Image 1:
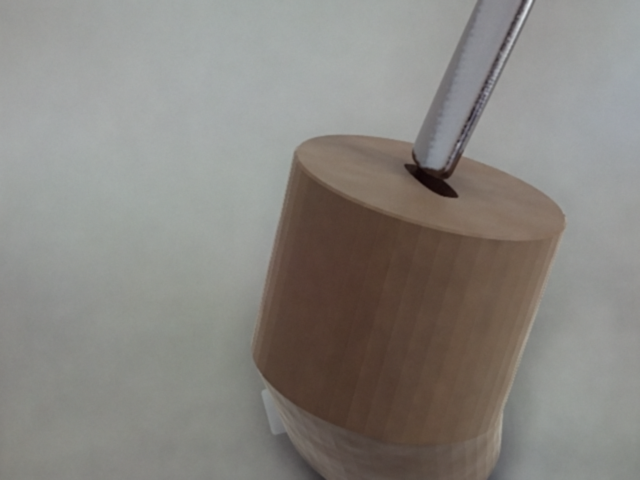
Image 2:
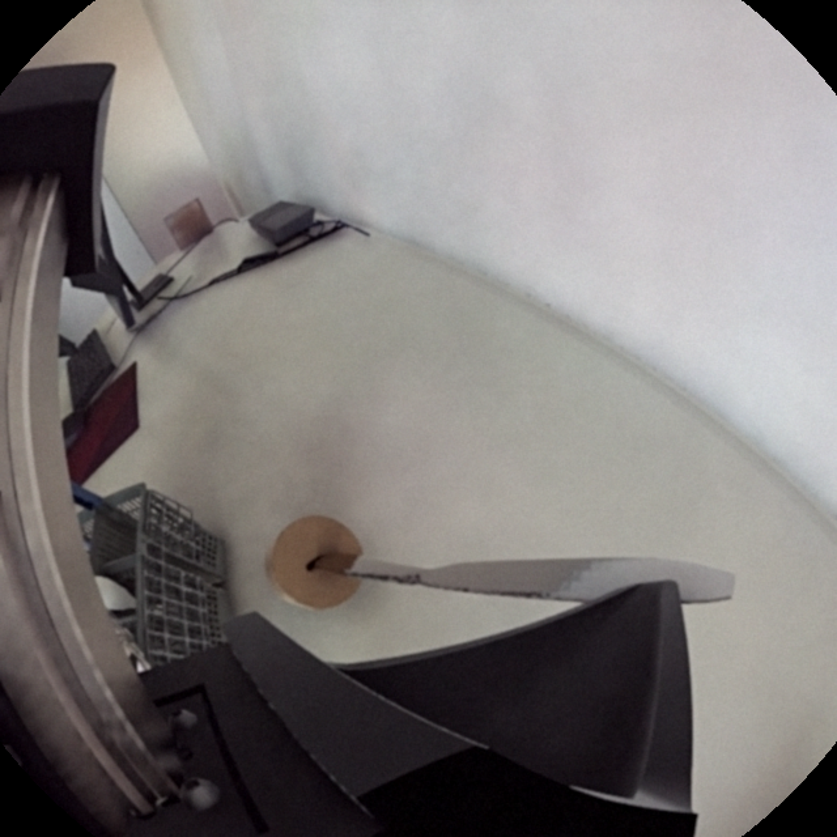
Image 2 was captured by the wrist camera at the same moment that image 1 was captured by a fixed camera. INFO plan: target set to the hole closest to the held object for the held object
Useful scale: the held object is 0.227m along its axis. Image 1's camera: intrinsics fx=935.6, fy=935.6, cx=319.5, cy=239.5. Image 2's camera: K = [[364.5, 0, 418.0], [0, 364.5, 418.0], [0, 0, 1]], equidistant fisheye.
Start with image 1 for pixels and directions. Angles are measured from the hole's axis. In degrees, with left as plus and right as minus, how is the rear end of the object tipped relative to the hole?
-9°
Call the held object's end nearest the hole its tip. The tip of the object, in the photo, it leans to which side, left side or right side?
left
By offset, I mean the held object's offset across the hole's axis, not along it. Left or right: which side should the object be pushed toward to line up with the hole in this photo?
right
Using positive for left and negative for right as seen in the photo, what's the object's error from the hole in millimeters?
+1.3 mm
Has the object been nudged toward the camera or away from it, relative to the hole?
Away from it
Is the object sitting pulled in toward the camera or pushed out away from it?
Pushed out away from the camera, 2.8 mm.
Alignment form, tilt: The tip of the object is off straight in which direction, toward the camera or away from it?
The tip is off straight by 5° toward the camera.
